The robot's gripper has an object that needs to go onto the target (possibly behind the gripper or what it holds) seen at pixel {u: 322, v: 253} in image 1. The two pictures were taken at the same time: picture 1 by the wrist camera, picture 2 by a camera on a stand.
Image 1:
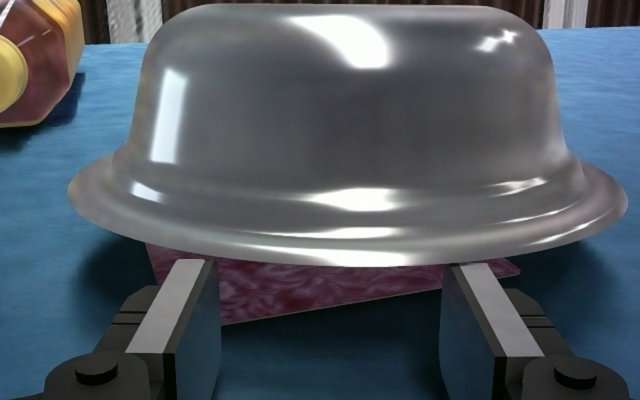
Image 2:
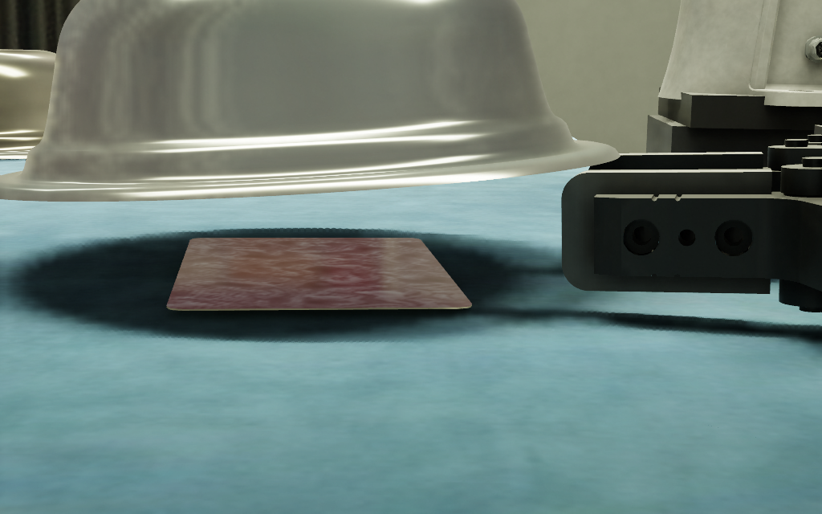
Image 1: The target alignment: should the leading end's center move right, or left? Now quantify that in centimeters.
0.57 cm left

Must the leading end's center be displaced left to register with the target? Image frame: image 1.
yes

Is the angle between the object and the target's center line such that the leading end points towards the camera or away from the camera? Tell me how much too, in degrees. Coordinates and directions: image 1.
4.1° towards

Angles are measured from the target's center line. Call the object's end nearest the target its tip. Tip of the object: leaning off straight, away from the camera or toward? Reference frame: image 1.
Toward

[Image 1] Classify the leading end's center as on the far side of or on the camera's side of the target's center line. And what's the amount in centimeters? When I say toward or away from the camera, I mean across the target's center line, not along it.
0.41 cm to the far side

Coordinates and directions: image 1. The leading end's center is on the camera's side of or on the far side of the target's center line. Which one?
far side

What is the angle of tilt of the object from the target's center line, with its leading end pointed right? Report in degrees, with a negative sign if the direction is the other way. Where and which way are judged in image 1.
-0.7
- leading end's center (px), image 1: (344, 174)
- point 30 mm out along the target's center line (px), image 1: (321, 143)
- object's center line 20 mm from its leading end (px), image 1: (345, 97)
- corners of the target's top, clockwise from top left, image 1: (141, 236), (422, 200), (527, 273), (171, 333)
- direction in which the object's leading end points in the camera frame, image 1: [-0.01, 0.96, 0.26]
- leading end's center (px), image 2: (303, 169)
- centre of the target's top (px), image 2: (312, 267)
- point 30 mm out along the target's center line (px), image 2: (313, 127)
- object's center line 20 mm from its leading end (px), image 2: (297, 76)
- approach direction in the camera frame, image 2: [-0.02, 0.99, 0.16]
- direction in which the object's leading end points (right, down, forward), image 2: [0.05, 0.99, 0.13]
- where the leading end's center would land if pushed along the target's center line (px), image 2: (303, 262)
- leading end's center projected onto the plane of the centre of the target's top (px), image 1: (343, 247)
